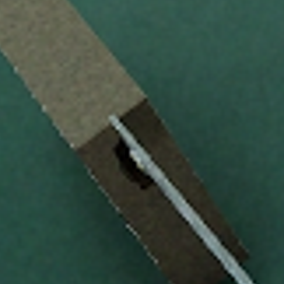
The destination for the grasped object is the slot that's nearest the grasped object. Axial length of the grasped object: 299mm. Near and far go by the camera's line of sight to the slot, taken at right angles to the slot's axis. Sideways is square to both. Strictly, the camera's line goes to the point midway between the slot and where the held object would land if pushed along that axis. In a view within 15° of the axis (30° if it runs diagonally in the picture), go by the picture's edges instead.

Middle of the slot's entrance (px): (133, 164)
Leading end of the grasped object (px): (123, 134)
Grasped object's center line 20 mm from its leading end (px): (186, 216)
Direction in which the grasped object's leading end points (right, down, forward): [-0.46, -0.47, 0.75]
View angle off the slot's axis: 47.8°
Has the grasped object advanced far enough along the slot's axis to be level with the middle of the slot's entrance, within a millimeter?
Yes
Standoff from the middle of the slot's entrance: 0.2 mm
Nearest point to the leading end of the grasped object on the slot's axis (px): (134, 165)
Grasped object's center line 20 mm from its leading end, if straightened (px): (186, 215)
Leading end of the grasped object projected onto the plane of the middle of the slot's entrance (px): (122, 133)
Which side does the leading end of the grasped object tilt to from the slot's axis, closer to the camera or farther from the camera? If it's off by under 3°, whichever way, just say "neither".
neither
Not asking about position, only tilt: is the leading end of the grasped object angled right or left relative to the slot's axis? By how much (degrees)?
Right, 0.4°
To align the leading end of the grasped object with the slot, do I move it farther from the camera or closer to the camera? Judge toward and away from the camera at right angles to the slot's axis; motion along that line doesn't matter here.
Farther
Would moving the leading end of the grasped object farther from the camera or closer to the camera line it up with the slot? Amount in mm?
Farther, 7.0 mm
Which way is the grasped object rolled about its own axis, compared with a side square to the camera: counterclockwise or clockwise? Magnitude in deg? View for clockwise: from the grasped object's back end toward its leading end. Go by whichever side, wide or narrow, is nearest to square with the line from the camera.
Clockwise, 2.1°
